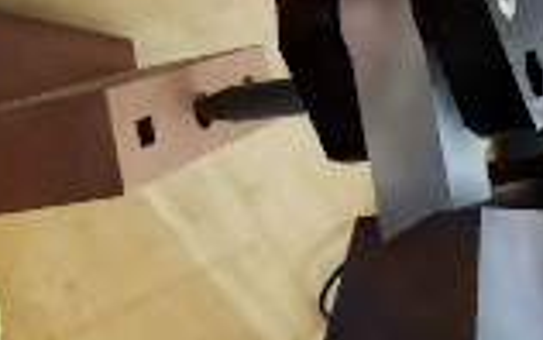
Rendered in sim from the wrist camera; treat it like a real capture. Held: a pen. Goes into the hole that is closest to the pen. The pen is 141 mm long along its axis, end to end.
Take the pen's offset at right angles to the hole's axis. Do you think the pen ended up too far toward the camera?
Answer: Yes

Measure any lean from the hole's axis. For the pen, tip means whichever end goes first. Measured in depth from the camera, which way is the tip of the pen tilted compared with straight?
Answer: Away from the camera

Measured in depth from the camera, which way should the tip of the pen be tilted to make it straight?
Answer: Toward the camera

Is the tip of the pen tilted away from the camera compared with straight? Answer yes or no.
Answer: yes
